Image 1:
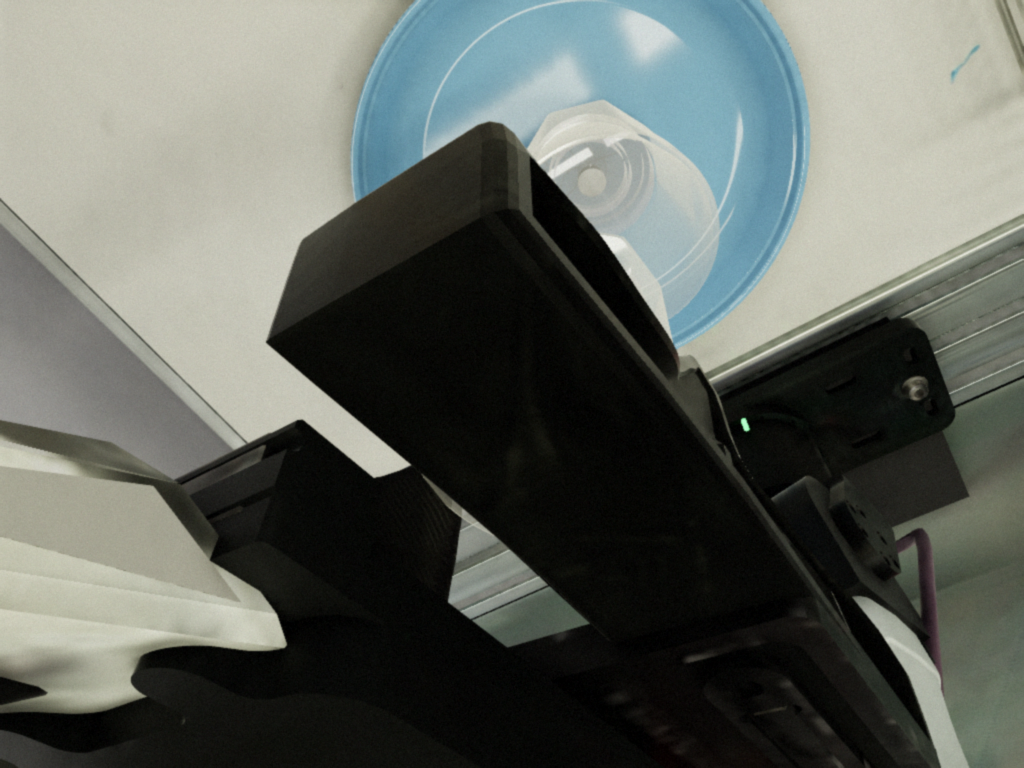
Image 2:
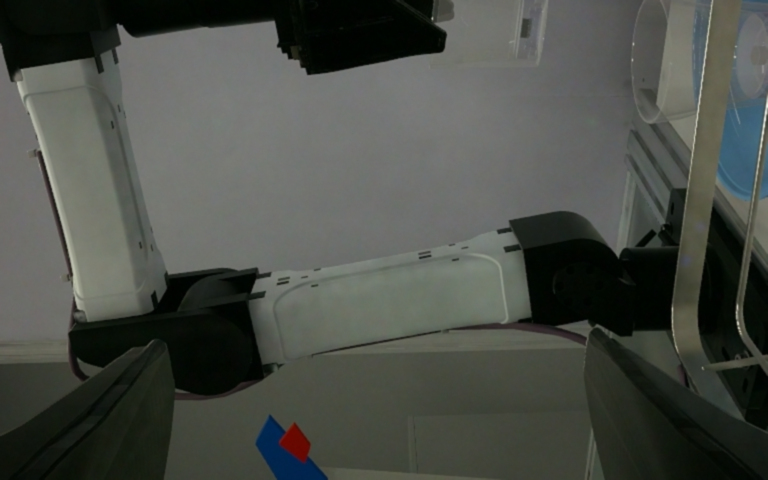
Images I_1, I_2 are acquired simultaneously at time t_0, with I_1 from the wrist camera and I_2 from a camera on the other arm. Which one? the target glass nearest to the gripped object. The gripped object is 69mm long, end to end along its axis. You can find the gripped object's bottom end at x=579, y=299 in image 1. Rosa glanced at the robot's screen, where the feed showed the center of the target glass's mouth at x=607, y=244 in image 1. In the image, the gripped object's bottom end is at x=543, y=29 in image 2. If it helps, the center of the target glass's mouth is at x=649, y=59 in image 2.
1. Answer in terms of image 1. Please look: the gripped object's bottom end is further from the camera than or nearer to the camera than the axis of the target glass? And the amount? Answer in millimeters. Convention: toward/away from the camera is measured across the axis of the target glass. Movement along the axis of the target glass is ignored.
15.9 mm nearer
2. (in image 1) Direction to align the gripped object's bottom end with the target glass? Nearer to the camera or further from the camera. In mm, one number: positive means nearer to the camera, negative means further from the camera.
-15.9
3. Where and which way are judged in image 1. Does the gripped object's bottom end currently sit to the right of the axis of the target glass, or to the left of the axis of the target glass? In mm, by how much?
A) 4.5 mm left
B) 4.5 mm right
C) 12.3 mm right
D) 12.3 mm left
D
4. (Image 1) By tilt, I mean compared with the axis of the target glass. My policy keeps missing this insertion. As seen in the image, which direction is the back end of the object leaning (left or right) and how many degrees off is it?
Left, 10 degrees
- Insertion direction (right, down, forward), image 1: [0.00, -0.55, 0.84]
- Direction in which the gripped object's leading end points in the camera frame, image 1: [0.17, -0.55, 0.81]
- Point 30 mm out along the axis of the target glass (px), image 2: x=602, y=60
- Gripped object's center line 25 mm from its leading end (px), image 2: x=503, y=26
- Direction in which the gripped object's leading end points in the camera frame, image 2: [0.99, 0.12, -0.09]
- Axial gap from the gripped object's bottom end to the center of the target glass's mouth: 68.0 mm
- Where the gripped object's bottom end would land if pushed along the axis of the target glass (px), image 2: x=650, y=26
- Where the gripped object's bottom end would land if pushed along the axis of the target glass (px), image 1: x=565, y=211
